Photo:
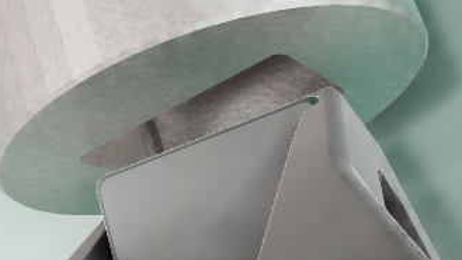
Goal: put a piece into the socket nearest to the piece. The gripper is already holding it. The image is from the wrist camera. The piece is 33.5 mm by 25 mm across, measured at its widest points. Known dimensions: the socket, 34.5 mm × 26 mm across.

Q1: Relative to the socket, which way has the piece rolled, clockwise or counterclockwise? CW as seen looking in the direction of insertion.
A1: clockwise
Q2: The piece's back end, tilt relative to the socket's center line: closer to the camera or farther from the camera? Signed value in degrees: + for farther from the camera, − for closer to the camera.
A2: 0
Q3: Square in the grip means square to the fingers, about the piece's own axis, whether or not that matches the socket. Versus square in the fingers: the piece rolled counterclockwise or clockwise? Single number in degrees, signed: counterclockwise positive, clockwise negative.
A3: -10
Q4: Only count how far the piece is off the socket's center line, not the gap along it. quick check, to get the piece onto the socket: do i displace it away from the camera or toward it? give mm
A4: away from the camera, 2.6 mm
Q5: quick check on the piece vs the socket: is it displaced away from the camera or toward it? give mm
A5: toward the camera, 2.6 mm
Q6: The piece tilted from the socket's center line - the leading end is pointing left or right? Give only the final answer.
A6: right
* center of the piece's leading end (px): (227,154)
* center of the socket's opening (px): (215,125)
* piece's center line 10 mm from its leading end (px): (246,219)
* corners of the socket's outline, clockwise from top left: (73,160), (280,50), (349,93), (164,185)
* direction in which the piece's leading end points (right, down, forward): [-0.27, -0.91, 0.32]
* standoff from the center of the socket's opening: 5.7 mm
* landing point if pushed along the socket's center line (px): (215,119)
